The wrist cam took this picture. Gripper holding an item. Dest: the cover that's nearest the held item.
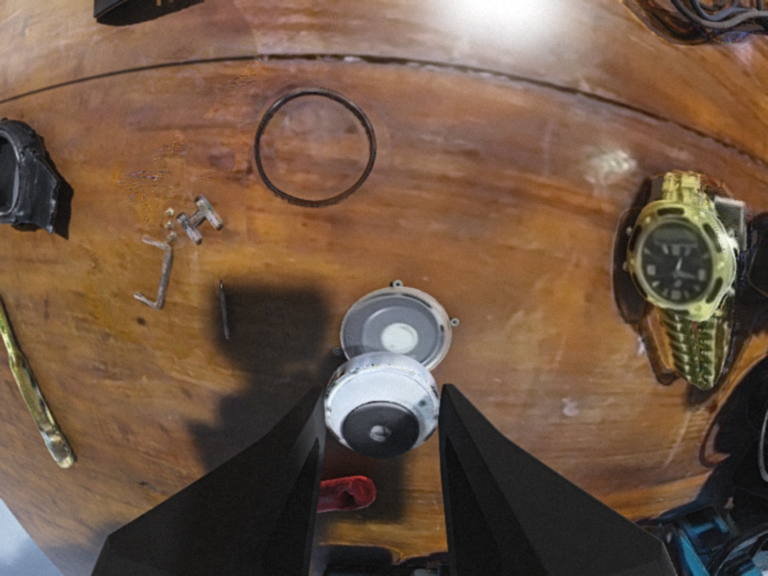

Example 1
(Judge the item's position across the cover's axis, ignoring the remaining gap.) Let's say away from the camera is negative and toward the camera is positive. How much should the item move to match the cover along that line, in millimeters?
+3 mm
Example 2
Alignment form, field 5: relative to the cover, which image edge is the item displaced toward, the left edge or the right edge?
Left edge
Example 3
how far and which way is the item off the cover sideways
5 mm left
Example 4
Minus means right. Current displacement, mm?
5 mm
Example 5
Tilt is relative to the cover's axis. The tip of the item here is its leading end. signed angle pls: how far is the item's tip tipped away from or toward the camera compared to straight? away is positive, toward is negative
+2.1°
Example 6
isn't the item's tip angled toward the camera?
no
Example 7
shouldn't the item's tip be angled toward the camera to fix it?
yes
